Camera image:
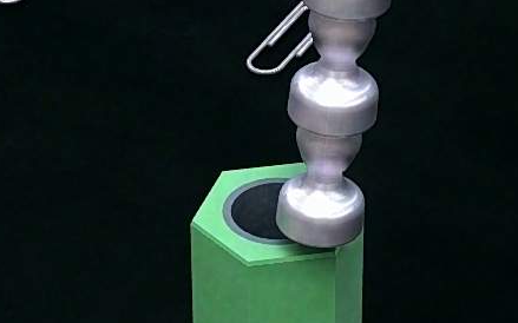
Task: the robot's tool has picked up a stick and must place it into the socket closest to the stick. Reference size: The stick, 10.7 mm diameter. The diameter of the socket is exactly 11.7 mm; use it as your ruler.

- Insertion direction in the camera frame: [0.00, 0.77, 0.64]
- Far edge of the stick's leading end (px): (318, 200)
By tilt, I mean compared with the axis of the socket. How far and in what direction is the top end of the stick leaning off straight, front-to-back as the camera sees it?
4° away from the camera
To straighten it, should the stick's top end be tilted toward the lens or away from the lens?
Toward the lens, 4 degrees.
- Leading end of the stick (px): (319, 224)
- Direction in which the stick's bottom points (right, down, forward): [-0.09, 0.81, 0.58]
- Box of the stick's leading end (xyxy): [275, 200, 362, 249]
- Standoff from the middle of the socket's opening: 2.5 mm
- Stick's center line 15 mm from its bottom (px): (330, 121)
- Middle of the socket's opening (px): (277, 210)
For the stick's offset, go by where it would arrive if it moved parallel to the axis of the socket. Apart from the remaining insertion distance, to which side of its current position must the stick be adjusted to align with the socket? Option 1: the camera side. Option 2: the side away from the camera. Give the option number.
2
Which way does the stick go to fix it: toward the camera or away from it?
Away from the camera, 6.1 mm.
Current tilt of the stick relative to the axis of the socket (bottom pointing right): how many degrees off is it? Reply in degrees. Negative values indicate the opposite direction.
-5
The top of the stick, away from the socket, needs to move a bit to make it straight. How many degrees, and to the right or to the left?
5° to the left
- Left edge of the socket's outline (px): (230, 210)
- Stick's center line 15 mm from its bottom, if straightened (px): (319, 125)
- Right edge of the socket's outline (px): (324, 210)
